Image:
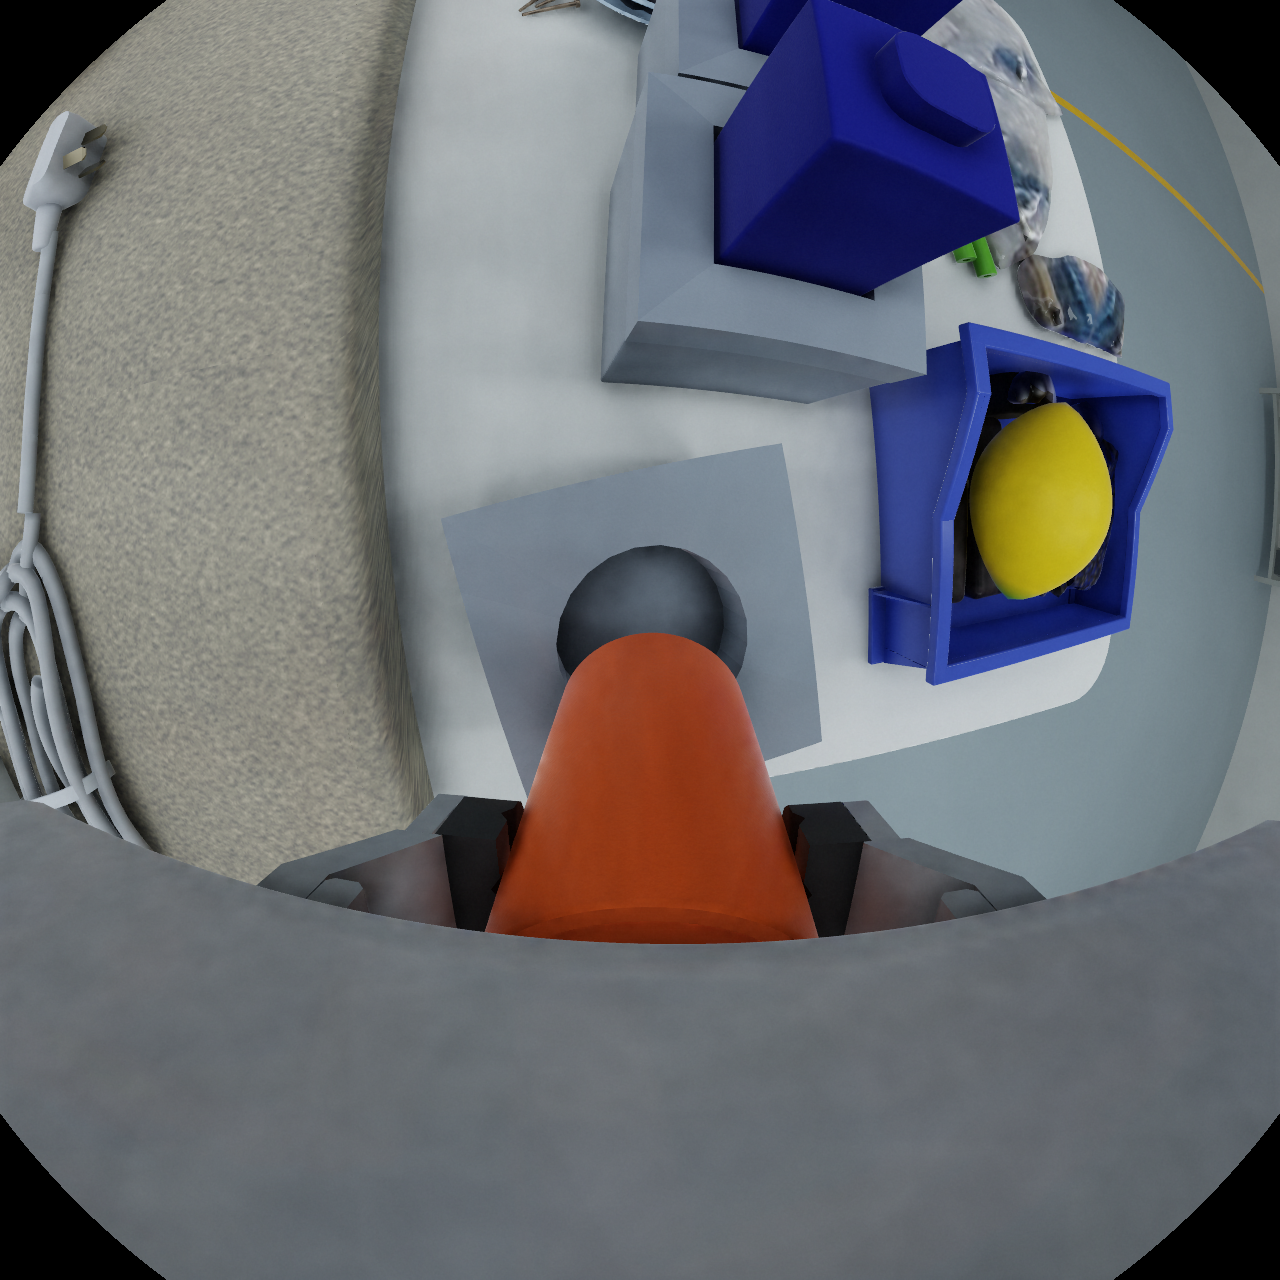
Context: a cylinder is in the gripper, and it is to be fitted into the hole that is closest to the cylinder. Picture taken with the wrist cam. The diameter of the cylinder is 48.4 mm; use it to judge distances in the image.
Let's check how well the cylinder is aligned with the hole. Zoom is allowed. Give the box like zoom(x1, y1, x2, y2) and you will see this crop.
zoom(370, 420, 1000, 1050)
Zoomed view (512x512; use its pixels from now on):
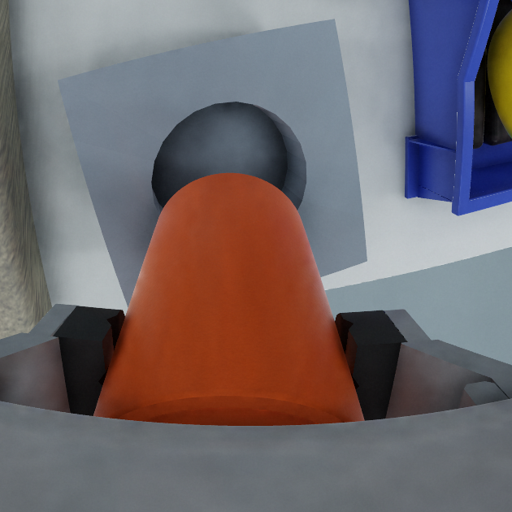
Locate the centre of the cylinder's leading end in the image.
[229, 242]
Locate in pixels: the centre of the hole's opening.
[232, 182]
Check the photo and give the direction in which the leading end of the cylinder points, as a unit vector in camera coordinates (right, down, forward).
[0.02, -0.34, 0.94]
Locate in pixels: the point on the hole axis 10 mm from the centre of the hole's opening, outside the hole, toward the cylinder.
[238, 190]
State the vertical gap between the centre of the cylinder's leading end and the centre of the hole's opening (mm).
8.3
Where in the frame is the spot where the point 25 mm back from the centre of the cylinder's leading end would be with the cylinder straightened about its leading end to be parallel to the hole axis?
[248, 278]
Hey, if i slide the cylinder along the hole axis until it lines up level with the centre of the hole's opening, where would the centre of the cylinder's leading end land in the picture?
[224, 233]
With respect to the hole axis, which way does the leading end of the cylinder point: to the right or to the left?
right
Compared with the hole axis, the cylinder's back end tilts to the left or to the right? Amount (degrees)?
12 degrees left
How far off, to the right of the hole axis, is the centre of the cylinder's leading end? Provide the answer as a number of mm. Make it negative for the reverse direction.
-2.5
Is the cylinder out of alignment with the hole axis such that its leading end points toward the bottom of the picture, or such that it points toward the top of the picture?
up
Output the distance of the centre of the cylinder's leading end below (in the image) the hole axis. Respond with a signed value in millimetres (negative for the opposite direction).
18.0
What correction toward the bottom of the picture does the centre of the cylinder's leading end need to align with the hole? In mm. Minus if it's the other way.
-18.0
